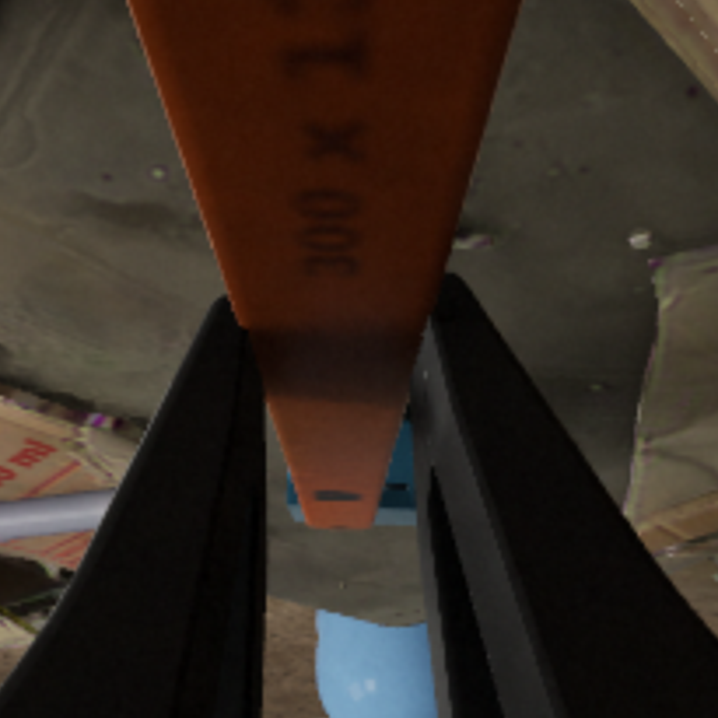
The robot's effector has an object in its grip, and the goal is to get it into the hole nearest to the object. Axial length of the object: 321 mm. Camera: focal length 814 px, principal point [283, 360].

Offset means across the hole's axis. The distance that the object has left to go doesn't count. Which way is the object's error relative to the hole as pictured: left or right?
Left

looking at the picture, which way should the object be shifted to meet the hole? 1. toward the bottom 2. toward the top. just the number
2

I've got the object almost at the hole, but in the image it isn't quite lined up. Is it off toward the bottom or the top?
bottom

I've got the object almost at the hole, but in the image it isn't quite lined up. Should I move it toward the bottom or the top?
top
